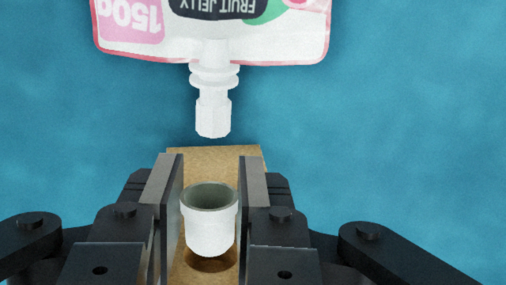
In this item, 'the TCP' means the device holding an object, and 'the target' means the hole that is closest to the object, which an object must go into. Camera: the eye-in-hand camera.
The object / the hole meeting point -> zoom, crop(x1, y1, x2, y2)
crop(130, 155, 260, 285)
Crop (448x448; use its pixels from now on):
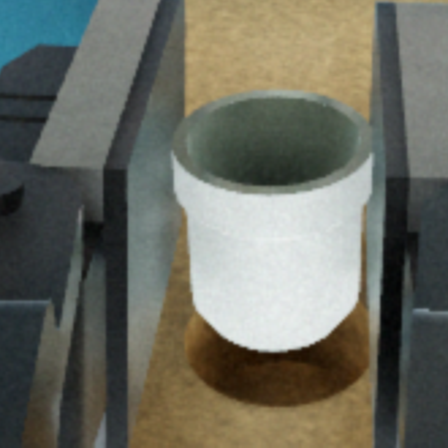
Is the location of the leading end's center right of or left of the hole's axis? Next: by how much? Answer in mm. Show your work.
Leading end at (276, 308), hole at (281, 337)
Gap along the axis ≈ 1.4 mm
Pushed straight in, it lands at (276, 320)
Its miss has a component of 4.9 px left
Scale that way ≈ 11.61 px/mm
Offset = 4.9 / 11.61 = 0.4 mm
Answer: 0.4 mm left
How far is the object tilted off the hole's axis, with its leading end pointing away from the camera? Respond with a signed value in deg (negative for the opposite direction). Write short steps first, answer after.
Leading end at (276, 308)
10 mm back along its center line: (275, 209)
If it were straight, that would be at (275, 214)
The difference has a component of 4.9 px farther from the camera
At about 7.24 px/mm, that's 4.9 / 7.24 = 0.7 mm
Its rear end leans asin(0.7 / 10) = 4° that way, so its leading end points closer to the camera
Answer: -4
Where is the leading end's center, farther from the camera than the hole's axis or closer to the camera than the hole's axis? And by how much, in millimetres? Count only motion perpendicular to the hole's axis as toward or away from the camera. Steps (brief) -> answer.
Leading end at (276, 308), hole at (281, 337)
Gap along the axis ≈ 1.4 mm
Pushed straight in, it lands at (276, 320)
Its miss has a component of 17.8 px farther from the camera
Scale that way ≈ 7.69 px/mm
Offset = 17.8 / 7.69 = 2.3 mm
Answer: 2.3 mm farther
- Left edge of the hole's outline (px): (181, 339)
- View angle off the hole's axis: 49 degrees
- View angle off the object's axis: 54 degrees
